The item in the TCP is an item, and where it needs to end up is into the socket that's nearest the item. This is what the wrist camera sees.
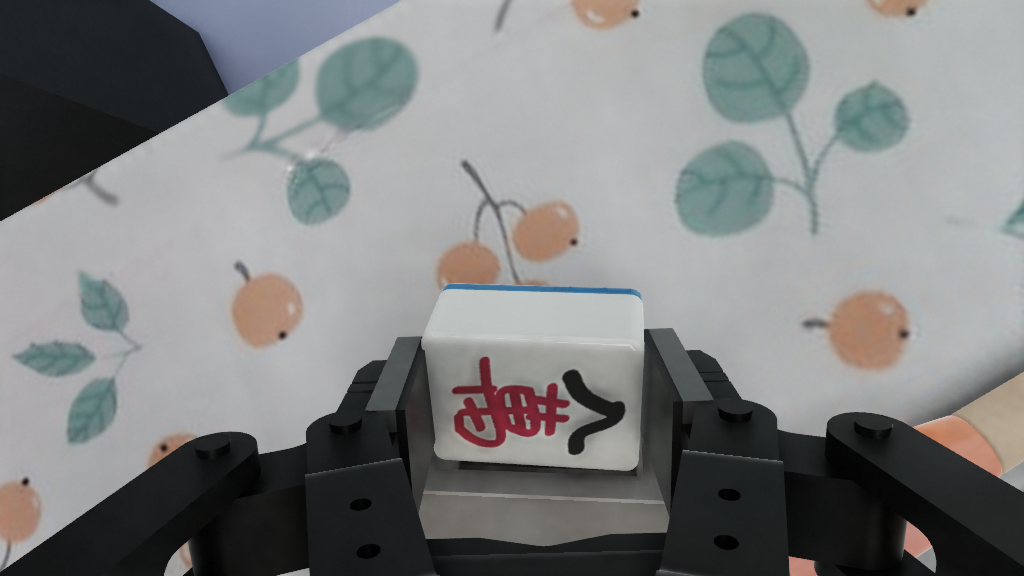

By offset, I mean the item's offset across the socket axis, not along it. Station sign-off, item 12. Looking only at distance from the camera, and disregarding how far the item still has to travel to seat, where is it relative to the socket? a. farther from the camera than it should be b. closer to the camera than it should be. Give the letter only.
b
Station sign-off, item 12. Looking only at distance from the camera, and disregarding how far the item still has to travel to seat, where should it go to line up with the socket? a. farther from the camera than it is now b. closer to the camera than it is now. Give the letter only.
a
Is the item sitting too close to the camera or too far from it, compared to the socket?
Too close
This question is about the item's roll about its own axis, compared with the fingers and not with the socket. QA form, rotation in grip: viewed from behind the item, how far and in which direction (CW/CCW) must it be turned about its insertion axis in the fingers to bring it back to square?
7.5° CCW
